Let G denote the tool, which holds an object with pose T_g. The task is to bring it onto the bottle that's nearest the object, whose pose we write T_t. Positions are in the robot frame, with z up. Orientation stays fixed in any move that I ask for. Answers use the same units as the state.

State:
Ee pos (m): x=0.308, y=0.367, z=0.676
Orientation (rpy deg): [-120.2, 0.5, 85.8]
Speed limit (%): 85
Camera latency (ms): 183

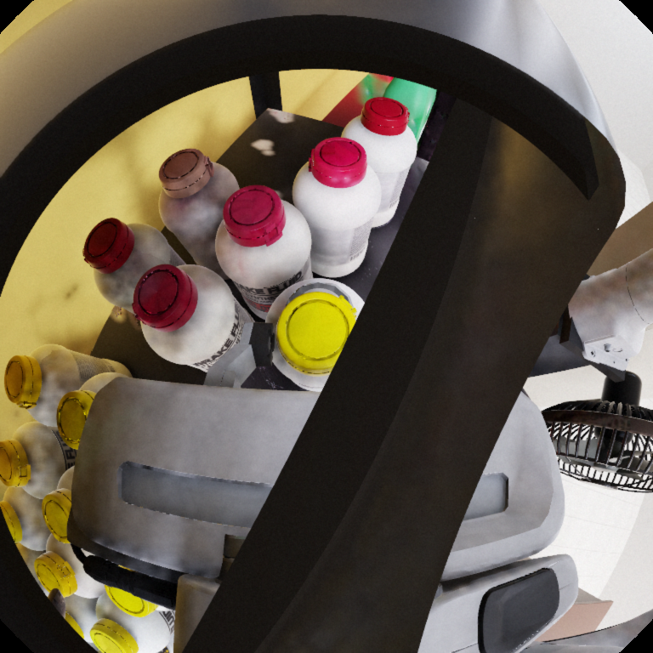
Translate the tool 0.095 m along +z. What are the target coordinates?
x=0.308, y=0.367, z=0.771
